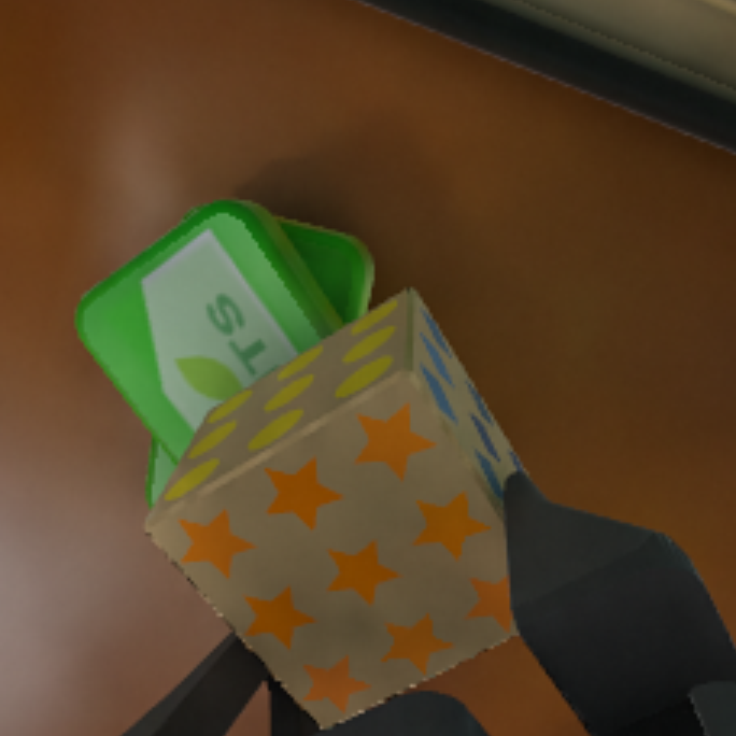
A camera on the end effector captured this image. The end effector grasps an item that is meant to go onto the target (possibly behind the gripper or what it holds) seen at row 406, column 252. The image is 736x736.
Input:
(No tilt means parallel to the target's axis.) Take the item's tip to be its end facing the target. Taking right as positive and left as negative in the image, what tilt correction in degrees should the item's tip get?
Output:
4.0°
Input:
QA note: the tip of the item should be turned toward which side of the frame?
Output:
Right
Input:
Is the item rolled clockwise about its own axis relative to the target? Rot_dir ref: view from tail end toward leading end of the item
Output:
yes
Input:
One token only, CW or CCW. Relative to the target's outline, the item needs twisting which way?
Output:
CCW
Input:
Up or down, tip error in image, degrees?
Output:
Up 9.4°
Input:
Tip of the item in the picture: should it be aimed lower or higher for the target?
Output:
lower
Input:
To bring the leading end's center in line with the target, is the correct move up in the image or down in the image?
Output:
up
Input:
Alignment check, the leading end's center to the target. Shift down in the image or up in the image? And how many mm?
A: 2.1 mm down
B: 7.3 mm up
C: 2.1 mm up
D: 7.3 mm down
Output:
B
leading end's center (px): [374, 449]
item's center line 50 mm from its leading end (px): [362, 559]
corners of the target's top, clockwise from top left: [58, 313], [231, 186], [435, 494], [269, 594]
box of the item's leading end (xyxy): [205, 283, 534, 587]
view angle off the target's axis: 18.7 deg
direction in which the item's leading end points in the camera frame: [-0.03, -0.50, 0.87]
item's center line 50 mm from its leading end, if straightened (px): [339, 518]
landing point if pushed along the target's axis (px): [380, 438]
